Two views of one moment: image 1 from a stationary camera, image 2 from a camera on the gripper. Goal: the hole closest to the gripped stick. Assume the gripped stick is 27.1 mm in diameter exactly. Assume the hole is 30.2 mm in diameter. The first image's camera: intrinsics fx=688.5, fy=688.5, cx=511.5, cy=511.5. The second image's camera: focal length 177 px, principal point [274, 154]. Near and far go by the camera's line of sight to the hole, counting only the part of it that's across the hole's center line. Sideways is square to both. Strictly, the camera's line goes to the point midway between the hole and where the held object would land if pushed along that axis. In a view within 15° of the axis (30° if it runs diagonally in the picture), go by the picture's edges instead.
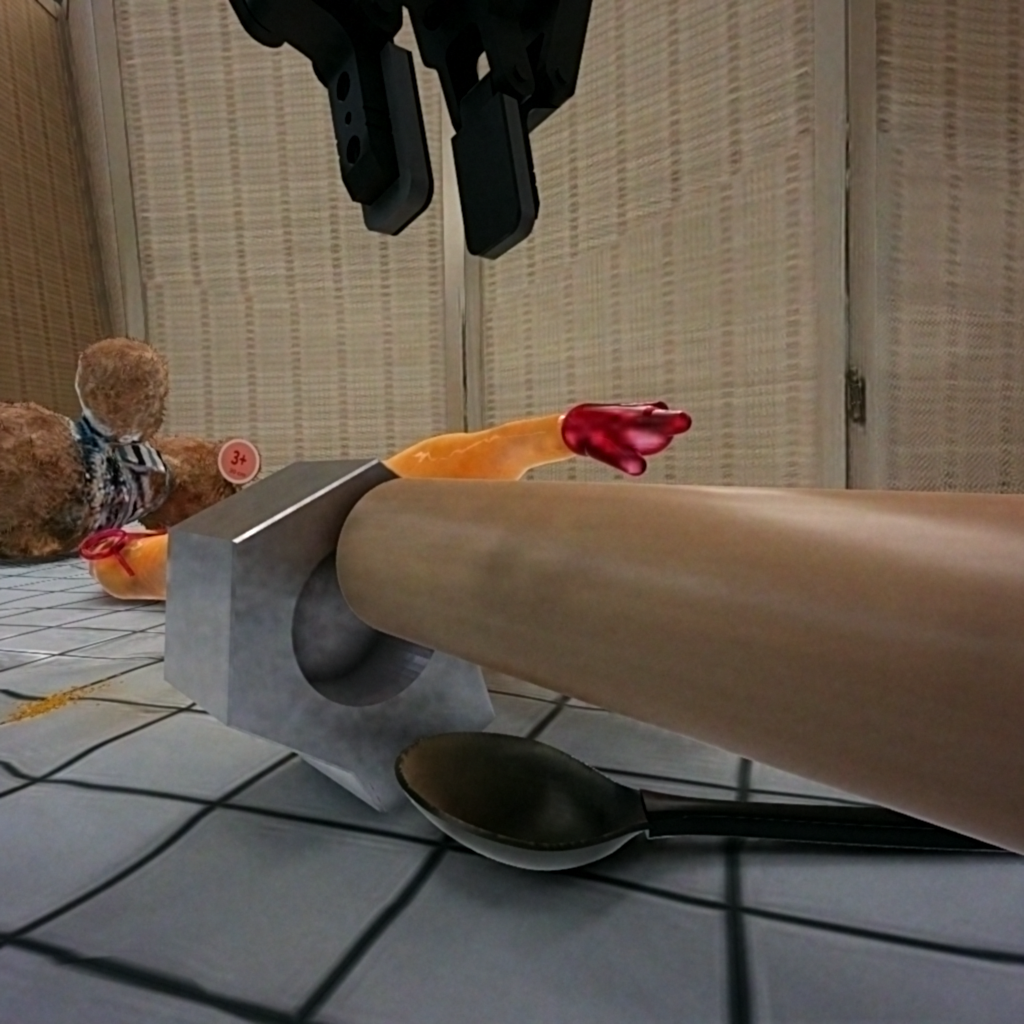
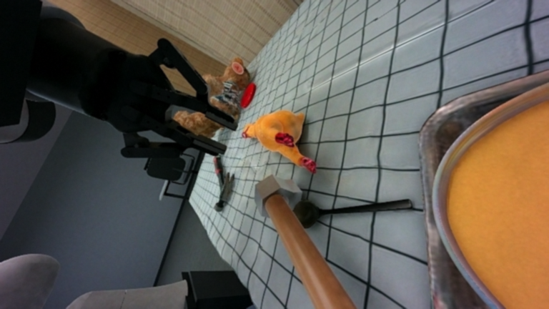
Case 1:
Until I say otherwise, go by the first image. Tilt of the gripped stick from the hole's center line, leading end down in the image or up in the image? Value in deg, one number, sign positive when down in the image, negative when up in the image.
-1
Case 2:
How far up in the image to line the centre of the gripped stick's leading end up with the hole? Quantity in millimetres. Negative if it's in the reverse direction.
-12
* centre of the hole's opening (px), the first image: [373, 620]
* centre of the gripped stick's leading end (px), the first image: [404, 554]
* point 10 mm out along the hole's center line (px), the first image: [404, 629]
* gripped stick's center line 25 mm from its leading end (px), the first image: [497, 571]
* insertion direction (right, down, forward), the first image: [-0.67, -0.04, 0.74]
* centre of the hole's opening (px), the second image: [278, 204]
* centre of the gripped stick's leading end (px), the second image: [274, 202]
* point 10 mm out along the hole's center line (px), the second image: [281, 209]
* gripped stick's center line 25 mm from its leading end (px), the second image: [282, 216]
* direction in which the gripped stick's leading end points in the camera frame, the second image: [-0.37, -0.41, 0.83]
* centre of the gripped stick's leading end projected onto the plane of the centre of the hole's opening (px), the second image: [273, 200]
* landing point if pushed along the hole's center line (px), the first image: [390, 552]
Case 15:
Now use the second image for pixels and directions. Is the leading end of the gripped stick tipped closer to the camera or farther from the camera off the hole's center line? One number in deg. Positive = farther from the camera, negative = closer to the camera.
-1
